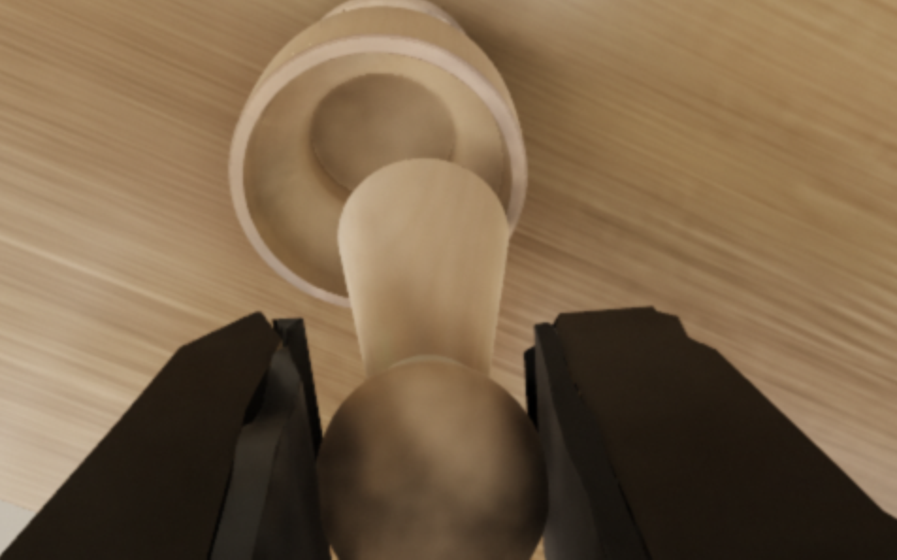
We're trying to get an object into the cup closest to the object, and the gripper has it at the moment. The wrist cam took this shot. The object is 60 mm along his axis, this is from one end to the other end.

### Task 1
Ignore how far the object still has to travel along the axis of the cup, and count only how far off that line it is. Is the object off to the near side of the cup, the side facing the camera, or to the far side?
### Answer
far

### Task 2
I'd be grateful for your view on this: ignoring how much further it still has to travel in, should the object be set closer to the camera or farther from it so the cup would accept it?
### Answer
closer

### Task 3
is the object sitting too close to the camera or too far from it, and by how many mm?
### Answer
too far from the camera, 3.8 mm

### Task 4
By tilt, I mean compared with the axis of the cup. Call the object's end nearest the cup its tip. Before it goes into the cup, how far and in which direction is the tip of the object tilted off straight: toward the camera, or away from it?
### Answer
2° away from the camera

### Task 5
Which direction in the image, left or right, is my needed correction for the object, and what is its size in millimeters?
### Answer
Left, 7.2 mm

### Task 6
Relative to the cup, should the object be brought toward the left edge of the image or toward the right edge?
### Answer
It should be brought toward the left edge.

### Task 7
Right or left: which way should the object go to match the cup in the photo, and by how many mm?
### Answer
Left, 7.2 mm
